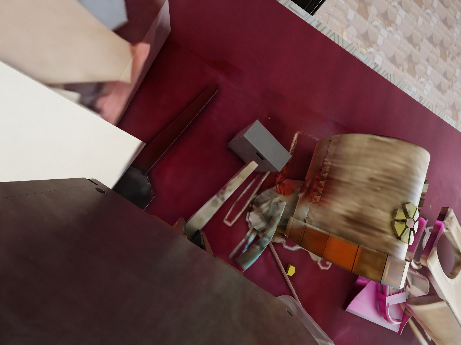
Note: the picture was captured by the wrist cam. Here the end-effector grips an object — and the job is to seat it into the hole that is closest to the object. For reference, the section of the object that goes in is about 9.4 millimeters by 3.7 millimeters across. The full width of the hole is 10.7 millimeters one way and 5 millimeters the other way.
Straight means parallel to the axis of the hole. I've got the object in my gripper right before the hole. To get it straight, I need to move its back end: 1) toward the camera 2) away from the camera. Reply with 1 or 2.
1

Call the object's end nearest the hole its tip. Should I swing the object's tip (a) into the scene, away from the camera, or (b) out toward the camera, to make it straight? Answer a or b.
a

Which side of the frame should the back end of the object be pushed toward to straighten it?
Right

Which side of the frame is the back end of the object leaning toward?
Left

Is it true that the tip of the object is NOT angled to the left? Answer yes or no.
yes
